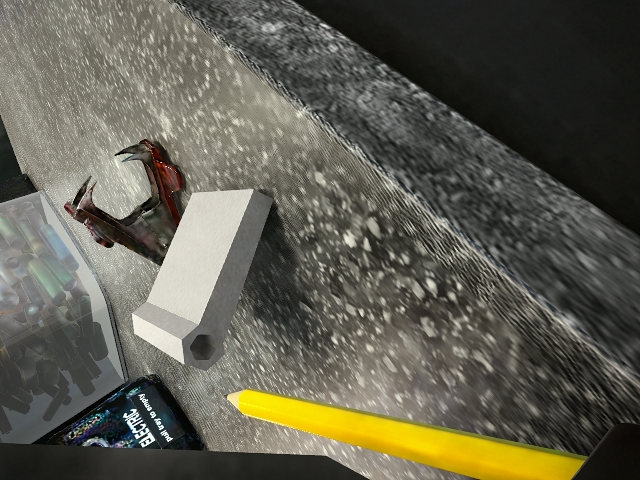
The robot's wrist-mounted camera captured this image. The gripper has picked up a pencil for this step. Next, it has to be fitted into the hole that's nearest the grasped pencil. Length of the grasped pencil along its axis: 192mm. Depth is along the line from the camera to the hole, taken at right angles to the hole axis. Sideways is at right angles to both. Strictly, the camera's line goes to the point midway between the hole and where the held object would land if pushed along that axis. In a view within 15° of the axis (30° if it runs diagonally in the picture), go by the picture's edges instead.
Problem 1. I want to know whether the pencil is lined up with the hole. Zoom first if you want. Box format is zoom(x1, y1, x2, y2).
zoom(160, 310, 310, 460)
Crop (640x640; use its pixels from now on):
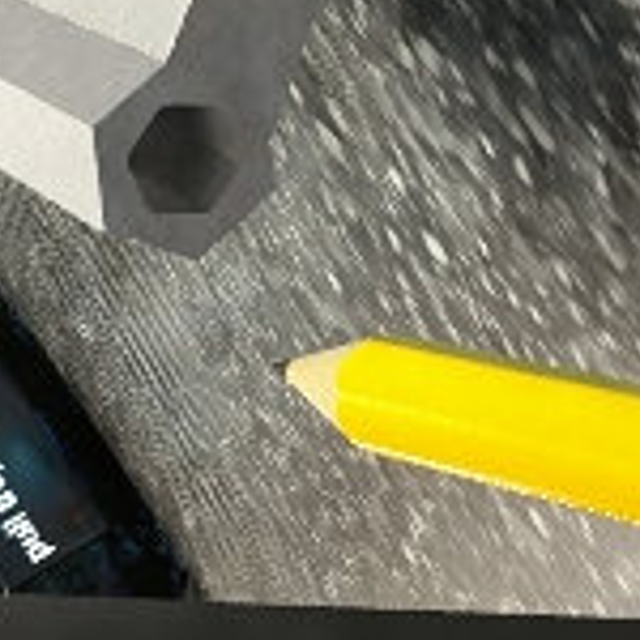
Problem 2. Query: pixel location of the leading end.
(274, 365)
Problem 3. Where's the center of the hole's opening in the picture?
(185, 159)
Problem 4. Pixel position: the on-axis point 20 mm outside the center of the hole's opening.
(290, 213)
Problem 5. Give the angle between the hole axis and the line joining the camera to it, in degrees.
23°
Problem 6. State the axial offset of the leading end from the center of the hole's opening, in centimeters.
2.5 cm
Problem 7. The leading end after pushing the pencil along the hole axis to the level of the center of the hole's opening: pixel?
(143, 281)
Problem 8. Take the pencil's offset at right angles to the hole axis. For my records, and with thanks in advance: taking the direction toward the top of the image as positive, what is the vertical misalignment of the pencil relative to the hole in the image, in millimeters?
-9 mm
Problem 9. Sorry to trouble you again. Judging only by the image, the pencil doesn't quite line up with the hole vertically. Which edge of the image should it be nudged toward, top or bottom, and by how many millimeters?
Top, 9 mm
